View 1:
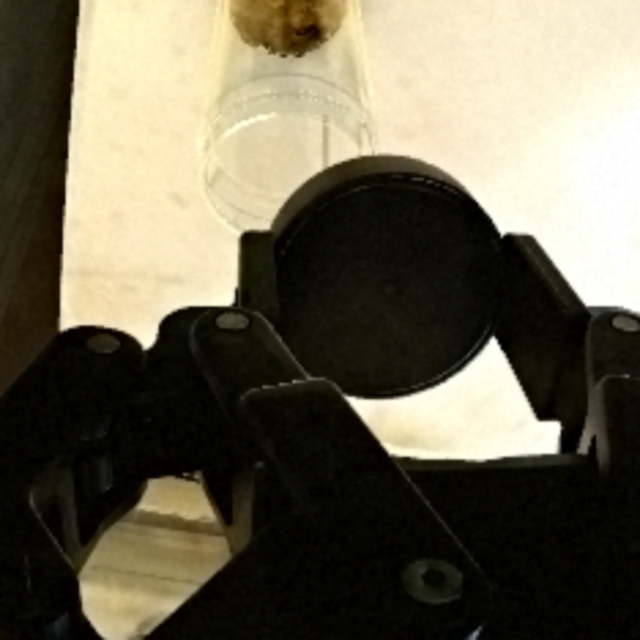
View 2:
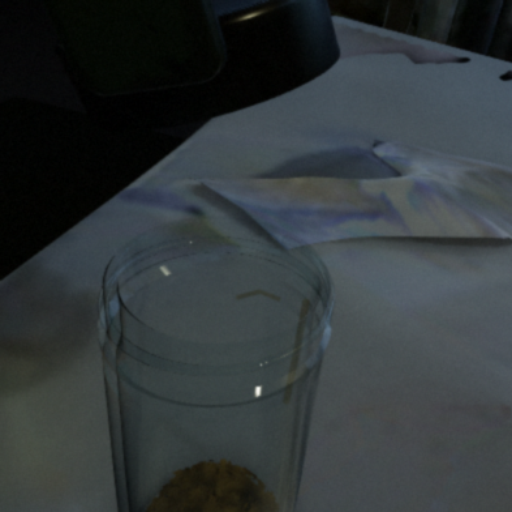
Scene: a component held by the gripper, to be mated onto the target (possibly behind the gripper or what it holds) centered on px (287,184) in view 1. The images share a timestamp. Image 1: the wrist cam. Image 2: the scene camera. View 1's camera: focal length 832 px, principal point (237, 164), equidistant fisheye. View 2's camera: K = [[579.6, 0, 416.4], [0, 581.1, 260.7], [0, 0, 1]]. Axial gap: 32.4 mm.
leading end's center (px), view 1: (378, 267)
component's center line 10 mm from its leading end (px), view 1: (386, 286)
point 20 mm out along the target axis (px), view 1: (284, 240)
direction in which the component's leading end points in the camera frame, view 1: [0.01, -0.27, 0.96]
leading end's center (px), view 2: (220, 81)
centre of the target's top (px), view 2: (223, 272)
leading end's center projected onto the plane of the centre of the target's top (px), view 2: (217, 216)
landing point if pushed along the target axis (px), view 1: (371, 172)
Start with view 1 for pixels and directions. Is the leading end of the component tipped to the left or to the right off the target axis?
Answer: left
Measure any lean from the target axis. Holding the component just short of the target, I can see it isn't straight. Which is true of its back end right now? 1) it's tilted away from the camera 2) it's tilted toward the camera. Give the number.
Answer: 2
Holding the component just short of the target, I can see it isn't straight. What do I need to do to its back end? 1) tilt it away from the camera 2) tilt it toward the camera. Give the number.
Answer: 1
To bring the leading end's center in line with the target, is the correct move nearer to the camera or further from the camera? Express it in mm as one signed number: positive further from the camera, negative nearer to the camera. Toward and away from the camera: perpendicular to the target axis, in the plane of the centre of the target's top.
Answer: +3
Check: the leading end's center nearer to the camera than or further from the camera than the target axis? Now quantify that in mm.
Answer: nearer, 3 mm
